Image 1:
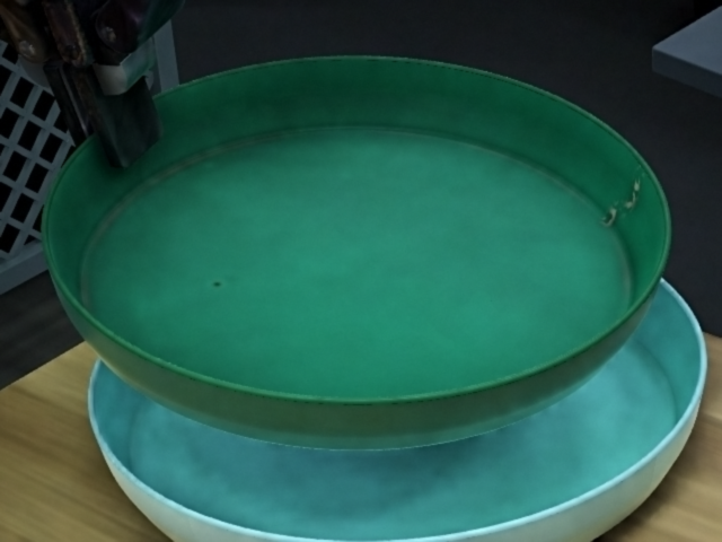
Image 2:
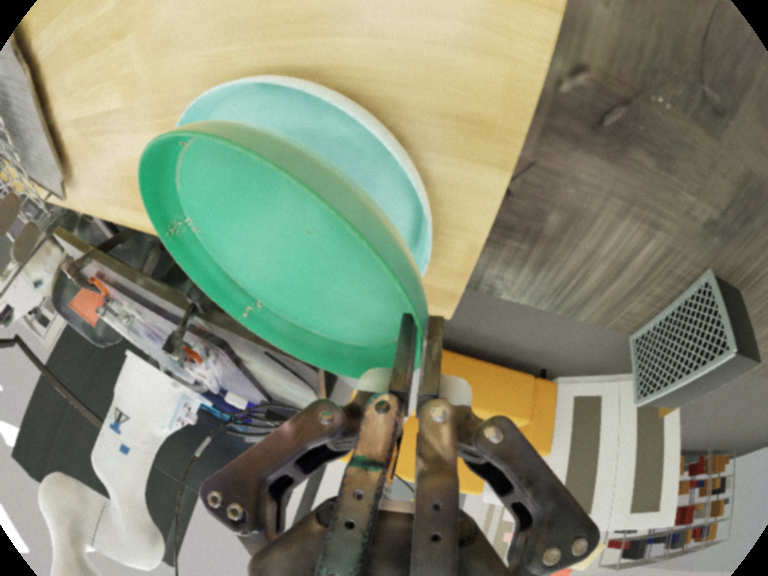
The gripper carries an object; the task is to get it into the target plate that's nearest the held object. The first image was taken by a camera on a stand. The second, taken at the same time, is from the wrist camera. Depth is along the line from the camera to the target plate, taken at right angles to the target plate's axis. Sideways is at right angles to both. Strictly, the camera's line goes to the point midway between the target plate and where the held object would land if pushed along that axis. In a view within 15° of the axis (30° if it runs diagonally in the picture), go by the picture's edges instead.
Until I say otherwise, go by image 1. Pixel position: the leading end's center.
[356, 276]
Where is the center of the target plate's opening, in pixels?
[395, 359]
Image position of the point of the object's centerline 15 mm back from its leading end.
[356, 234]
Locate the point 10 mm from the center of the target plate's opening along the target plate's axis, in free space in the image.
[392, 331]
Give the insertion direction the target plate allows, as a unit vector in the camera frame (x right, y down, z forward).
[0.08, 0.87, 0.49]
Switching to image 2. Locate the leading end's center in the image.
[281, 258]
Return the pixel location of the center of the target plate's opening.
[281, 223]
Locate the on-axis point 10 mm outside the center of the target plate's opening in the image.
[273, 235]
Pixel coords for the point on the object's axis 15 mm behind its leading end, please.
[266, 277]
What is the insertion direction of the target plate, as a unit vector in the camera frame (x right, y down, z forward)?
[0.29, -0.79, 0.55]
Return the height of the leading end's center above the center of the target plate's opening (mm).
24
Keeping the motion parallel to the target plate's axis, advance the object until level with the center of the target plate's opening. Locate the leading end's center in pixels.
[300, 228]
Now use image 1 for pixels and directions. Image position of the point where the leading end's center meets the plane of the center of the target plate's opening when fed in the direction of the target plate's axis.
[362, 346]
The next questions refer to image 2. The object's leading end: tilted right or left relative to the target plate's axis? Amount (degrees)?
6 degrees right
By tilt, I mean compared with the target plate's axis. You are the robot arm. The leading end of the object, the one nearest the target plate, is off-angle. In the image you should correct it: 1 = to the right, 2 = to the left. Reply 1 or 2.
2
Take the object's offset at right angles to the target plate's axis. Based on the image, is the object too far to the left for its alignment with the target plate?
No
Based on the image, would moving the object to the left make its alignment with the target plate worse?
No
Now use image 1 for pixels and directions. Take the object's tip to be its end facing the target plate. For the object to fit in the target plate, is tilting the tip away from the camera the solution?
No
